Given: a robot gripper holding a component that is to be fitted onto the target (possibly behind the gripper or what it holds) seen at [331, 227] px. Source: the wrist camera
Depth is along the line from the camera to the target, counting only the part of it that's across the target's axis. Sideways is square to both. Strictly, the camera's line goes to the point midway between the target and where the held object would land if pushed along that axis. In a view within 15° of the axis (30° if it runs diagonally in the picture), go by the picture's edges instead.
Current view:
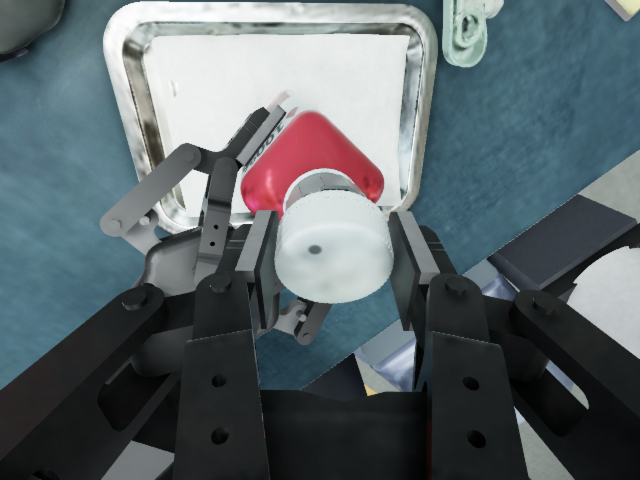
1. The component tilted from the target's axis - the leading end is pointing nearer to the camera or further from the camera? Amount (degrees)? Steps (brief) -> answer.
Leading end at (332, 234)
10 mm back along its center line: (333, 253)
If it were straight, that would be at (338, 247)
The difference has a component of 4.3 px further from the camera
At about 2.4 px/mm, that's 4.3 / 2.4 = 1.8 mm
Its rear end leans asin(1.8 / 10) = 10° that way, so its leading end points nearer to the camera
Answer: 10° nearer
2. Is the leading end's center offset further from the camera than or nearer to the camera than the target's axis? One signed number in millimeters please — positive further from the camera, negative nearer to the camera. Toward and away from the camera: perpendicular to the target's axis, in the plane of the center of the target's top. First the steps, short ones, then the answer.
Leading end at (332, 234), target at (331, 227)
Gap along the axis ≈ 6.0 mm
Pushed straight on, it lands at (329, 227)
Its miss has a component of 0.8 px nearer to the camera
Scale that way ≈ 2.25 px/mm
Offset = 0.8 / 2.25 = 0.4 mm
Answer: -0.4
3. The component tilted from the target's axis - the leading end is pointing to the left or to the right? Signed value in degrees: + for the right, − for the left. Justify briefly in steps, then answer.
Leading end at (332, 234)
10 mm back along its center line: (333, 253)
If it were straight, that would be at (338, 247)
The difference has a component of 6.5 px to the left
At about 2.84 px/mm, that's 6.5 / 2.84 = 2.3 mm
Its rear end leans asin(2.3 / 10) = 13° that way, so its leading end points to the right
Answer: 13
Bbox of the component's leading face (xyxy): [278, 188, 387, 270]
